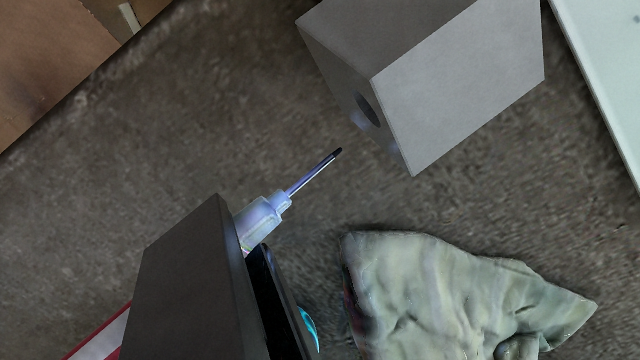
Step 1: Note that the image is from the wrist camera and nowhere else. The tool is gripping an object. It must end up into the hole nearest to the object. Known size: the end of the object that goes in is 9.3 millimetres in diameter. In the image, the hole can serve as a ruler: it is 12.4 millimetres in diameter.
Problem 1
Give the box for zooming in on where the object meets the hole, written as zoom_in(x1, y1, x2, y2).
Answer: zoom_in(180, 70, 420, 310)
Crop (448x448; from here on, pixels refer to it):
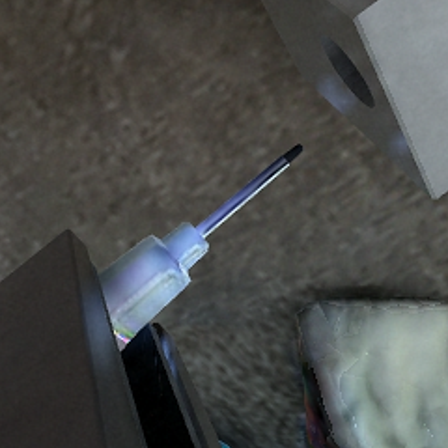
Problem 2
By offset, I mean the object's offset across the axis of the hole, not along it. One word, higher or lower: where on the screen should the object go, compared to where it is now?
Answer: higher
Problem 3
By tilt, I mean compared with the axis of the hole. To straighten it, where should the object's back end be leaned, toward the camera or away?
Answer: It should be leaned away from the camera.
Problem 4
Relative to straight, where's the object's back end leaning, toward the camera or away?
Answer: It's leaning toward the camera.
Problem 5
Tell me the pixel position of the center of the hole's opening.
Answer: [347, 71]
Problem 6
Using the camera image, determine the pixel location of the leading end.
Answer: [302, 145]
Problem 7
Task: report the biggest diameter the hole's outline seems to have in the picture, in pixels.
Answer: 88
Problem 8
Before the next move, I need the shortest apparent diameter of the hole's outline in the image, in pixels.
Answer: 18
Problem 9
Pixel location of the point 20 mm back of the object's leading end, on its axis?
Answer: [193, 238]
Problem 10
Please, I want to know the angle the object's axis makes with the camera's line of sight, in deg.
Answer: 80.1
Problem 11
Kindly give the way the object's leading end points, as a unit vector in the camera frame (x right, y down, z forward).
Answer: [0.76, -0.65, 0.09]
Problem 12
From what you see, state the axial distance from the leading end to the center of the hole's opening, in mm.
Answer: 11.2
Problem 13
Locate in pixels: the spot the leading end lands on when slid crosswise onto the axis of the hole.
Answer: [283, 119]
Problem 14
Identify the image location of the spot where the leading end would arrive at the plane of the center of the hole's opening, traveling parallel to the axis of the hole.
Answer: [366, 98]
